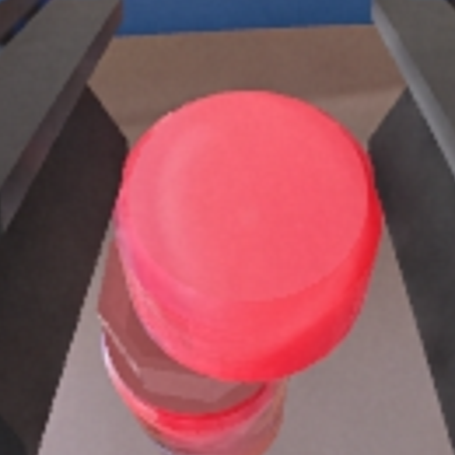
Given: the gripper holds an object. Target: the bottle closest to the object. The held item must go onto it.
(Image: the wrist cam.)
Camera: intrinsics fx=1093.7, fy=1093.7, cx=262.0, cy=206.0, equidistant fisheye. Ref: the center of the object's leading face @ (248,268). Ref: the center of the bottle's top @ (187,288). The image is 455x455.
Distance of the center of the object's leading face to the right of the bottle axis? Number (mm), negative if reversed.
+7.7
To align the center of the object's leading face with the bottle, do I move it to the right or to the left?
left
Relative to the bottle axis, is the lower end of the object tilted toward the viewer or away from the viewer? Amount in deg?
7° toward
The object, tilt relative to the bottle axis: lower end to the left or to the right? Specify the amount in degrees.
1° left
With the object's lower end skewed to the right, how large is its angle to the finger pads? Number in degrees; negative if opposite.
0
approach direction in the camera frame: [-0.01, 0.35, 0.94]
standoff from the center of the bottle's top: 8.5 mm
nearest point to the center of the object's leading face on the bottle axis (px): (183,268)
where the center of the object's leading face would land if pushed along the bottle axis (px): (248,288)
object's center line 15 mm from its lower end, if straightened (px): (247,227)
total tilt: 7°
